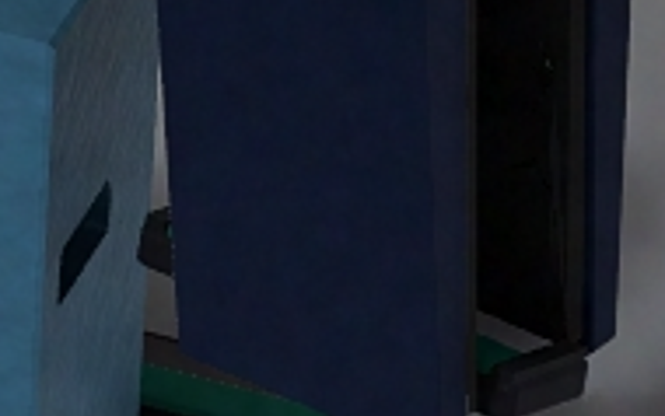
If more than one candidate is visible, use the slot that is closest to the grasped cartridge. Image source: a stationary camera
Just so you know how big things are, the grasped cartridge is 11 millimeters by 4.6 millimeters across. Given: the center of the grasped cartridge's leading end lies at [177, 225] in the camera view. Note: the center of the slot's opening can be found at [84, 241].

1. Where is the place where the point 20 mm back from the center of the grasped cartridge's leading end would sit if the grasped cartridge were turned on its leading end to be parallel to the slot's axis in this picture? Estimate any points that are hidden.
[408, 283]
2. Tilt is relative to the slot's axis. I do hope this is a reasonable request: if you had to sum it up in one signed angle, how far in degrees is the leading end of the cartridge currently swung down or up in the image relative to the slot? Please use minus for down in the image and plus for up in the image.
+8°
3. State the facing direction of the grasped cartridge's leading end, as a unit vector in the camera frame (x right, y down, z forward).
[-0.72, -0.33, 0.61]
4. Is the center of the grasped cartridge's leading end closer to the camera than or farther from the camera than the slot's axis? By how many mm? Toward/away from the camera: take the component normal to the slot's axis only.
2.9 mm farther
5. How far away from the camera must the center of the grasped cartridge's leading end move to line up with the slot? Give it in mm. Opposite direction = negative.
-2.9
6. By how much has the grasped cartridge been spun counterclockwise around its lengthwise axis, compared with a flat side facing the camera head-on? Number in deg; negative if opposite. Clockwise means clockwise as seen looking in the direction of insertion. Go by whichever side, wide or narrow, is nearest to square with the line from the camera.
25
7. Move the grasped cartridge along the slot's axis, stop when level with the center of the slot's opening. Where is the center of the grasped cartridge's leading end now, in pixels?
[103, 206]
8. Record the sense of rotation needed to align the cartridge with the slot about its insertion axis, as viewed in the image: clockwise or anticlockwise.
anticlockwise
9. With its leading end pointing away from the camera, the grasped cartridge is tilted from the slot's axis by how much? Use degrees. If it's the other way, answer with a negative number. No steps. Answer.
19
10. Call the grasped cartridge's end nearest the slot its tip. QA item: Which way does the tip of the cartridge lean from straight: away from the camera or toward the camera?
The tip leans 19° away from the camera.
